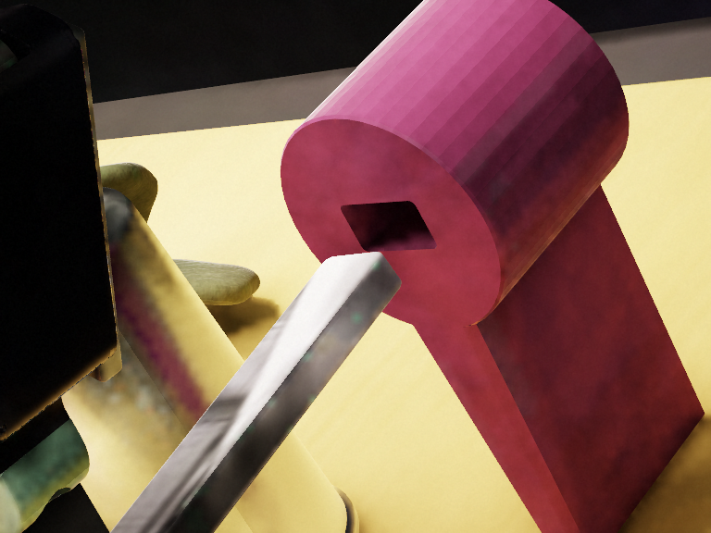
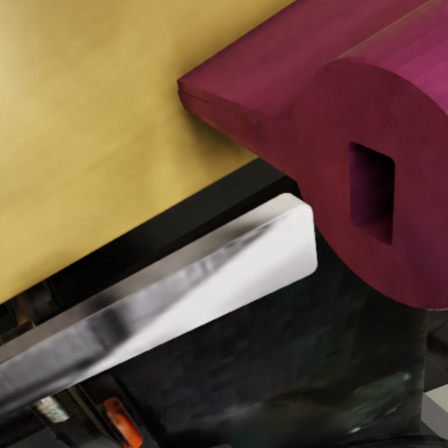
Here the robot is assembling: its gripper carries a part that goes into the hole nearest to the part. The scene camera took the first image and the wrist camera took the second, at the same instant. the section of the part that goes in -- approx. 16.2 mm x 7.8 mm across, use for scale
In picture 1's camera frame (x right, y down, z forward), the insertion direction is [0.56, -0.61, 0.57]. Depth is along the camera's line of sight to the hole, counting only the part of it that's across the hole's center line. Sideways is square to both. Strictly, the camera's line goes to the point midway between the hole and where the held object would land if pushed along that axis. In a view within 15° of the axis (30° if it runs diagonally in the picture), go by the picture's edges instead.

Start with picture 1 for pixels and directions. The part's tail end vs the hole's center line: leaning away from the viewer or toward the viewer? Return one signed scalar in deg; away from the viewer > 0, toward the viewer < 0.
0

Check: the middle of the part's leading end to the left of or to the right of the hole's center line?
Right

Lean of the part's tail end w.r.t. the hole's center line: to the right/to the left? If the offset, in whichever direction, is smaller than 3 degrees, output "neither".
Right

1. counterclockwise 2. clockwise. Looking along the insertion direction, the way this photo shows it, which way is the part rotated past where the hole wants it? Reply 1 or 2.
1

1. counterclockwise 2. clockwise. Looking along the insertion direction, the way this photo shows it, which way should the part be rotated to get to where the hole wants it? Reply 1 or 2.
2
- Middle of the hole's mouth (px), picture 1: (388, 226)
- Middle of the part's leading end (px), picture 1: (366, 266)
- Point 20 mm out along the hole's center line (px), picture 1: (326, 294)
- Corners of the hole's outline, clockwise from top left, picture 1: (338, 205), (412, 200), (439, 248), (364, 252)
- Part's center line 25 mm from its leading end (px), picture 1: (294, 360)
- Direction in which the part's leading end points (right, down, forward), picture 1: [0.51, -0.65, 0.56]
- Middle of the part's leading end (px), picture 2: (308, 228)
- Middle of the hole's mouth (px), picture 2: (370, 195)
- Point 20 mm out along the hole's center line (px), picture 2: (259, 253)
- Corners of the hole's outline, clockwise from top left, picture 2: (348, 139), (395, 159), (391, 248), (351, 223)
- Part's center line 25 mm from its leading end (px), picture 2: (181, 291)
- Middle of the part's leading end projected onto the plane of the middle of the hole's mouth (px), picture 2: (364, 198)
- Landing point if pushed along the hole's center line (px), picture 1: (397, 233)

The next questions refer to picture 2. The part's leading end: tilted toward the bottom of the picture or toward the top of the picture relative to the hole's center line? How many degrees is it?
1 degree down
